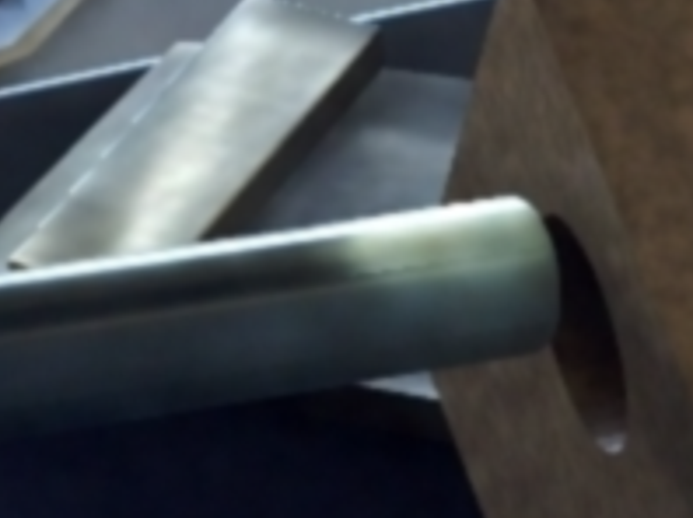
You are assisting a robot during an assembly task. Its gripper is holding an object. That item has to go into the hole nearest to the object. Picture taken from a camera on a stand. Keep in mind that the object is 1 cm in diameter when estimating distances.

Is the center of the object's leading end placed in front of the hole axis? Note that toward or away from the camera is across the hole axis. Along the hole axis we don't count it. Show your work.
Leading end at (528, 274), hole at (580, 333)
Gap along the axis ≈ 3.0 mm
Pushed straight in, it lands at (573, 262)
Its miss has a component of 11.7 px toward the viewer
Scale that way ≈ 4.19 px/mm
Offset = 11.7 / 4.19 = 2.8 mm
=> Yes

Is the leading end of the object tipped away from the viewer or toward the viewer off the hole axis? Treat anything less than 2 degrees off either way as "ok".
Away

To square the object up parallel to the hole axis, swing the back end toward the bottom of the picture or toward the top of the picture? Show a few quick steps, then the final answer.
Leading end at (528, 274)
20 mm back along its center line: (233, 320)
If it were straight, that would be at (226, 358)
The difference has a component of 34.3 px toward the top of the picture
At about 16.32 px/mm, that's 34.3 / 16.32 = 2.1 mm
Its back end leans asin(2.1 / 20) = 6° that way, so its leading end points toward the bottom of the picture
=> Down
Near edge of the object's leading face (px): (561, 266)
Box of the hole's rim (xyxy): [535, 214, 627, 452]
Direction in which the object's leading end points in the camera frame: [0.89, -0.13, 0.44]
